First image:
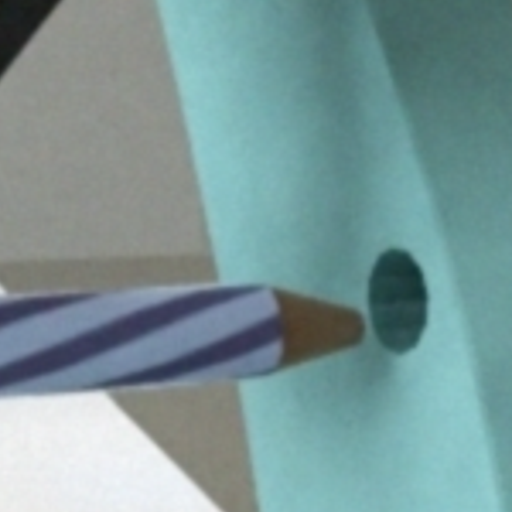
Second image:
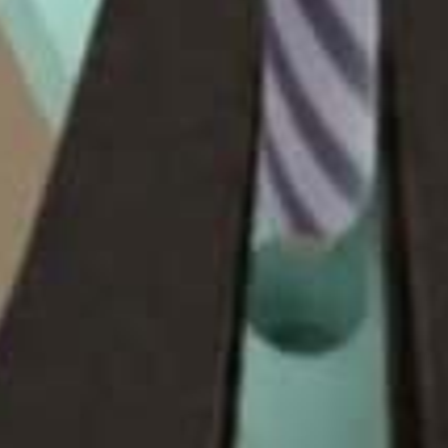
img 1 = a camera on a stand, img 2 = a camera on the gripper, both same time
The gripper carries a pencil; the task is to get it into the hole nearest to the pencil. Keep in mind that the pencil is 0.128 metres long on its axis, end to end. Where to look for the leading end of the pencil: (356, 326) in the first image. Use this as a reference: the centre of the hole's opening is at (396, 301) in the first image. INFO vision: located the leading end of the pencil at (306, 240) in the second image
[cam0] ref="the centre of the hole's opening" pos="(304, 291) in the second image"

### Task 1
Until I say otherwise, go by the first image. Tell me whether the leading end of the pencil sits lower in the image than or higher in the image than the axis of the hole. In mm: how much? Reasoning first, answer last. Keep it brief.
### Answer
Leading end at (356, 326), hole at (396, 301)
Gap along the axis ≈ 4.0 mm
Pushed straight in, it lands at (395, 322)
Its miss has a component of 21.4 px toward the bottom of the picture
Scale that way ≈ 11.95 px/mm
Offset = 21.4 / 11.95 = 1.8 mm
Final answer: Lower, 1.8 mm
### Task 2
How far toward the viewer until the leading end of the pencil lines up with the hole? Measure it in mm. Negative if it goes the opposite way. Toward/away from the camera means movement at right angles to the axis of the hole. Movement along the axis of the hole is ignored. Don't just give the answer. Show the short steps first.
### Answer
The first image: leading end at (356, 326), hole at (396, 301)
The second image: leading end at (306, 240), hole at (304, 291)
Let g be the gap along the axis, d the offset away from the first image's camera, and s the offset downward in the first image
s ≈ 1.8 mm
In the first image it looks 3.5 mm out along the axis: 0.82 g + 0.58 d - 0.01 s = 3.5
In the second image it looks 0.0 mm across the axis (right is positive): 0.97 d - 0.26 s = 0.0
Solving: g = 3.9 mm, d = 0.5 mm
Final answer: 0.5
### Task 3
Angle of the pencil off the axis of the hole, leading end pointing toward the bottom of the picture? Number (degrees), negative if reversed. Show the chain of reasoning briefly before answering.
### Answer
Leading end at (356, 326)
20 mm back along its center line: (131, 342)
If it were straight, that would be at (131, 345)
The difference has a component of 2.7 px toward the top of the picture
At about 13.39 px/mm, that's 2.7 / 13.39 = 0.2 mm
Its rear end leans asin(0.2 / 20) = 1° that way, so its leading end points toward the bottom of the picture
Final answer: 1
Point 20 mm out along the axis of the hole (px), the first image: (181, 317)
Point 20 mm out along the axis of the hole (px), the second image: (309, 152)
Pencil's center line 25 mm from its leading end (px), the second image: (313, 55)
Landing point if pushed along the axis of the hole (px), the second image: (305, 265)
